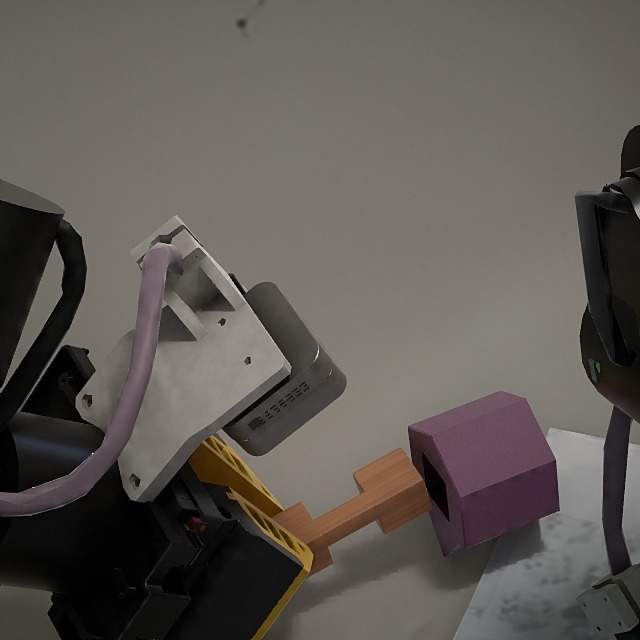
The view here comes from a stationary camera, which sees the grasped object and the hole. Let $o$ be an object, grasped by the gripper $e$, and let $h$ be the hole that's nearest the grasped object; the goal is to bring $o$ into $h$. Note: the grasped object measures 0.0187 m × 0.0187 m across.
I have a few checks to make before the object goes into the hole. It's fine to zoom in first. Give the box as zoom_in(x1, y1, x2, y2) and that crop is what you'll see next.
zoom_in(270, 370, 490, 590)
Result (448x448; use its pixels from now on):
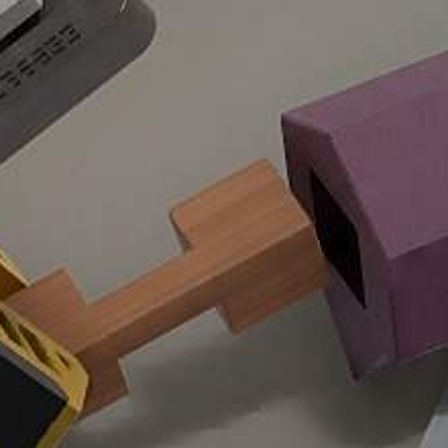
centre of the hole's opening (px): x=337, y=238
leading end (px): x=300, y=218
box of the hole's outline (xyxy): [308, 163, 366, 312]
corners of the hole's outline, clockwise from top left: x=308, y=163, x=357, y=230, x=366, y=312, x=318, y=245
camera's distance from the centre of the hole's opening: 89.1 cm
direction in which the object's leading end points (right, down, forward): [0.87, -0.47, 0.12]
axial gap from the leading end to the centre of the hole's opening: 5 mm
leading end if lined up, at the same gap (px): x=314, y=247
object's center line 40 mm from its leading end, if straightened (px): x=96, y=297
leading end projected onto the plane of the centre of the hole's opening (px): x=323, y=209

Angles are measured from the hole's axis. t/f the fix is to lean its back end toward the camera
true

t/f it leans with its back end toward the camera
false

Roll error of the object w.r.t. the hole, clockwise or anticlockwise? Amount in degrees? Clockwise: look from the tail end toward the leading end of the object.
clockwise, 6°

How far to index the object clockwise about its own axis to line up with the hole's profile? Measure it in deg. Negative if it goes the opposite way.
-6

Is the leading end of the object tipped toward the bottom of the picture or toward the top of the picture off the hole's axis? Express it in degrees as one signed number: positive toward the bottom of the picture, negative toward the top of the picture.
-7

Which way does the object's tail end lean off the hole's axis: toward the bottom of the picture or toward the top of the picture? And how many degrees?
down, 7°

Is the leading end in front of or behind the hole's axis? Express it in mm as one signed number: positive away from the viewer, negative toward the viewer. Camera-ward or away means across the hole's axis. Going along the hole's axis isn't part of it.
2

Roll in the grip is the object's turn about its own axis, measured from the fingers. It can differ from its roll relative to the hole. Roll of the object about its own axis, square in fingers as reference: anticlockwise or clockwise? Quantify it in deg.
anticlockwise, 1°
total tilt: 11°
